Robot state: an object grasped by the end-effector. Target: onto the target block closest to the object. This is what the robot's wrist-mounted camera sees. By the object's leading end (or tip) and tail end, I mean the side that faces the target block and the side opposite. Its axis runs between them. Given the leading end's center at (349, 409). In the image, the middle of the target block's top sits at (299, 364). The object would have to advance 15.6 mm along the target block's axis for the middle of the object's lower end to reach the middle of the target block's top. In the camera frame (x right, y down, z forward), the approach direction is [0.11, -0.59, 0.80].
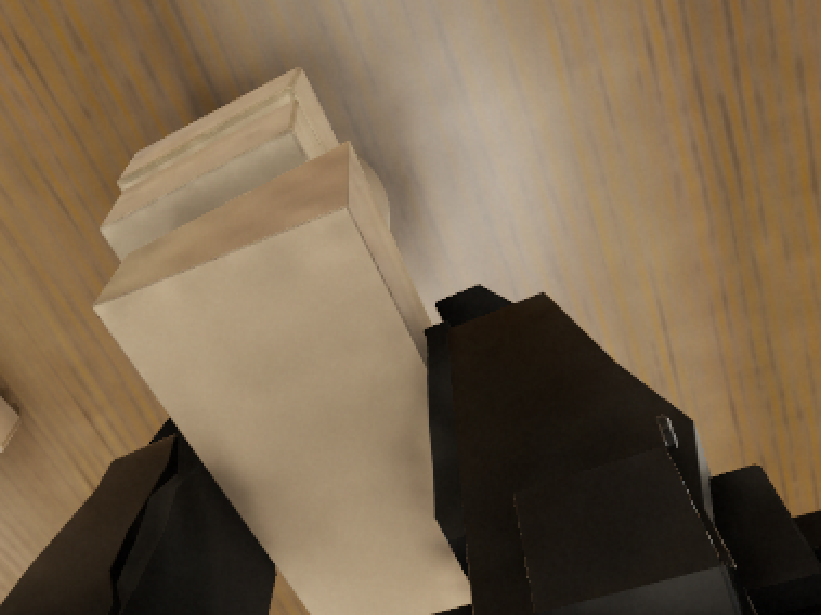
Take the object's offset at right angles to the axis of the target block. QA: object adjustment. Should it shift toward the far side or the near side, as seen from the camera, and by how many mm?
Far side, 3 mm
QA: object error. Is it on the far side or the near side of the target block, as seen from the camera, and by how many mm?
Near side, 3 mm
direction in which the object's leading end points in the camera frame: [0.11, -0.58, 0.81]
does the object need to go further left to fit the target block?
yes
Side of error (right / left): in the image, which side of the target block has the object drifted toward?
Right
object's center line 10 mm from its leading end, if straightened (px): (346, 456)
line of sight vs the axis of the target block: 30°
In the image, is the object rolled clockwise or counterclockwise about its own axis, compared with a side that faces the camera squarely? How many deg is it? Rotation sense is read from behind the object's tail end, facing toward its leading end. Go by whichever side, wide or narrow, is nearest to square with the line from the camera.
28° counterclockwise
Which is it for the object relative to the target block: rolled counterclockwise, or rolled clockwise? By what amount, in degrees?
1° clockwise
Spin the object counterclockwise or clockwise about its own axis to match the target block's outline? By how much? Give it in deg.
1° counterclockwise
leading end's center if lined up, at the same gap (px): (289, 424)
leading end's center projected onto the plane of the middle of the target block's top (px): (352, 350)
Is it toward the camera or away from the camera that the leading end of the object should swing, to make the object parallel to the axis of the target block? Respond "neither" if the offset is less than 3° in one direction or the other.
neither
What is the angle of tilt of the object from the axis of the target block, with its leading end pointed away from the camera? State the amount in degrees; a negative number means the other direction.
+1
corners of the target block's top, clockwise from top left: (94, 228), (290, 119), (476, 481), (305, 539)
